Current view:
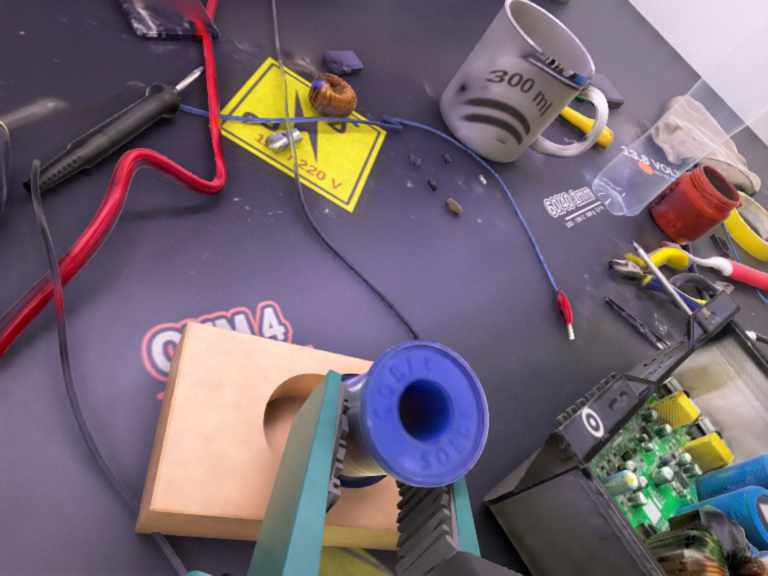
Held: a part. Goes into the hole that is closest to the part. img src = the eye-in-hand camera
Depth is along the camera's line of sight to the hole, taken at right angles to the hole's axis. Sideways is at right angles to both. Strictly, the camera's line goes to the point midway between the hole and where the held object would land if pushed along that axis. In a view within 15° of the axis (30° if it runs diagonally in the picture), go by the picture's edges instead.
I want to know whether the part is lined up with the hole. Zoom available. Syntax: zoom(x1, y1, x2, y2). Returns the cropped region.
zoom(140, 286, 430, 576)
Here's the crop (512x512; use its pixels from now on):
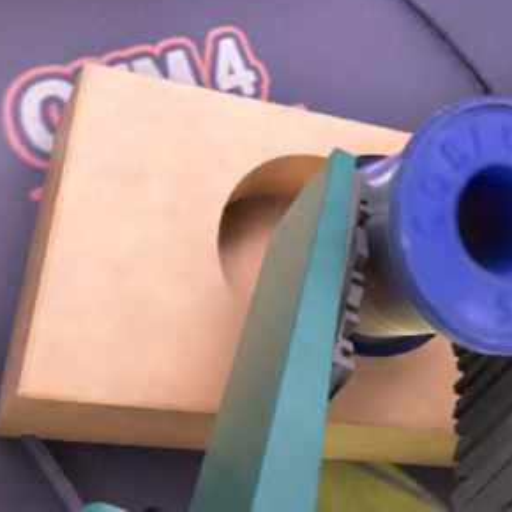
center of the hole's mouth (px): (316, 247)
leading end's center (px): (375, 254)
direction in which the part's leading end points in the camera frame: [-0.44, 0.33, 0.84]
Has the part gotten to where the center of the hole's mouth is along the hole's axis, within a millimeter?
no
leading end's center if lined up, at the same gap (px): (348, 217)
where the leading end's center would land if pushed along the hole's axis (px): (341, 282)
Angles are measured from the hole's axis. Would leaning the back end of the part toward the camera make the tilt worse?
Yes
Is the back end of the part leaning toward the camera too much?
Yes
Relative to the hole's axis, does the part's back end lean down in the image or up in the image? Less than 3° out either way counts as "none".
down
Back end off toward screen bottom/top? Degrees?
Toward screen bottom, 9°
